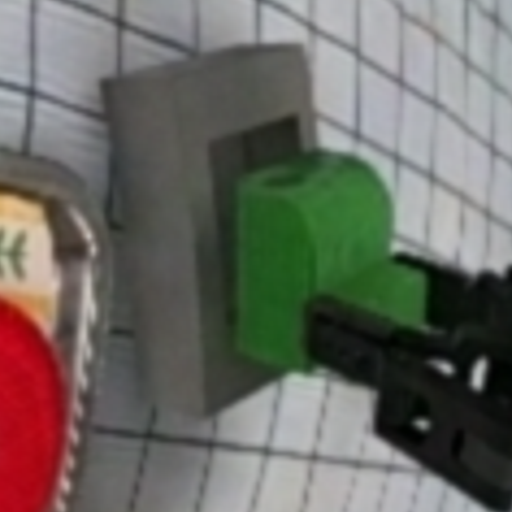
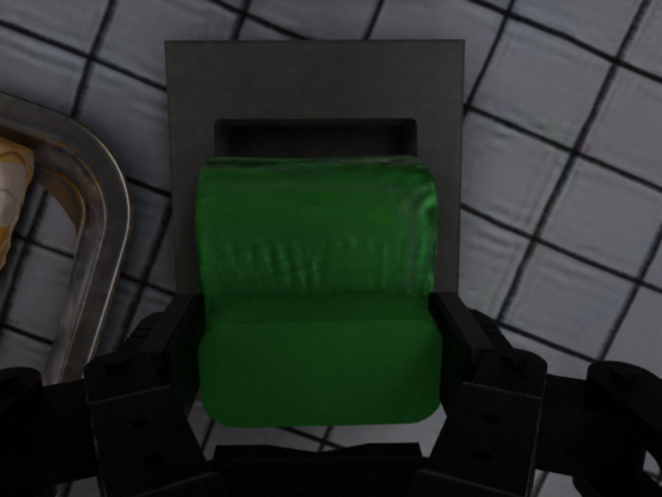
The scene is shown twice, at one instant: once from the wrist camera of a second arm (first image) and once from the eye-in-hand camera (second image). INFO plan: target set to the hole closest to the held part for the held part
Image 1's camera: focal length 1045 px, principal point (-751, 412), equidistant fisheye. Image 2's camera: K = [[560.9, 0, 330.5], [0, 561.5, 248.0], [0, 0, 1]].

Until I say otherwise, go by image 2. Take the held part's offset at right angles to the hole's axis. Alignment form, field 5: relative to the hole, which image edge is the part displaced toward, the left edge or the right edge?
Left edge
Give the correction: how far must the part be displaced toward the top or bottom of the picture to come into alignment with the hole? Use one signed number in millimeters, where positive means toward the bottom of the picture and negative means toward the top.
-10 mm
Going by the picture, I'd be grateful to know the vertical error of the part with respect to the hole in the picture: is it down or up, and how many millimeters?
Down, 10 mm
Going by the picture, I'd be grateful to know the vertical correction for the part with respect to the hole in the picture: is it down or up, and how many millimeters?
Up, 10 mm
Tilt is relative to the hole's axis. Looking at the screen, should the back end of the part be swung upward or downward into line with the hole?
upward
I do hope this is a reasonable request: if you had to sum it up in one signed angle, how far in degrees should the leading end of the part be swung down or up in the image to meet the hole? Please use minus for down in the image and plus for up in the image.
-7.2°
